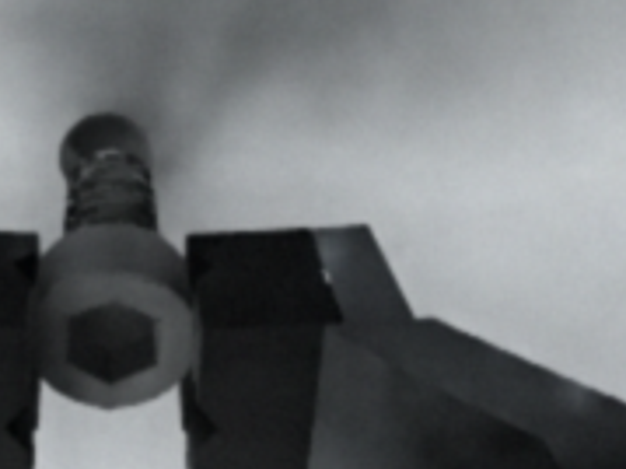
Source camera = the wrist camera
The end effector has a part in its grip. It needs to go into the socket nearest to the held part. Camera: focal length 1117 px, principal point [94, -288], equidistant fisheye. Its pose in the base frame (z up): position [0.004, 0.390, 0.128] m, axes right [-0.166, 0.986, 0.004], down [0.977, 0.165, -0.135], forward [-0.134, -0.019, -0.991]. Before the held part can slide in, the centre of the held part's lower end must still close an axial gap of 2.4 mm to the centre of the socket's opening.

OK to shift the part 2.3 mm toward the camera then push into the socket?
Not yet. Swing the part's tail end 9° toward the camera, pivoting on its leading end. Then make that move, and guide it straight in.

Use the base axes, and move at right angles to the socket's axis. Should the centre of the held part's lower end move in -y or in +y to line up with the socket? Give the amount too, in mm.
0.7 mm -y

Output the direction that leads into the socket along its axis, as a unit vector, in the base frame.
[0.00, 0.00, -1.00]

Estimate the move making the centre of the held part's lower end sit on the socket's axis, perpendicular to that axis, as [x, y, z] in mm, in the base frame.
[-2.2, -0.7, 0.0]

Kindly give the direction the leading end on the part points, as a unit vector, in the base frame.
[-0.15, -0.01, -0.99]

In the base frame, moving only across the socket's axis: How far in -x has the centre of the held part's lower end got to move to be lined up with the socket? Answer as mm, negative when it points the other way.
2.2

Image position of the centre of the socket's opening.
[106, 157]

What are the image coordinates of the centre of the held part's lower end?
[110, 186]

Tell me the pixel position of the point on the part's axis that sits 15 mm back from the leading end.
[111, 259]

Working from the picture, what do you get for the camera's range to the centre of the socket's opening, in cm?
11.2 cm

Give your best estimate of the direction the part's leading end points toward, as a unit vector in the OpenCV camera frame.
[0.01, -0.02, 1.00]

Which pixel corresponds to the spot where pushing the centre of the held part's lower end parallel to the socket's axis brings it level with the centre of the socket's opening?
[110, 179]

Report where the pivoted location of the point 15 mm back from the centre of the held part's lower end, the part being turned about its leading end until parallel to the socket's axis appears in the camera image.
[113, 235]
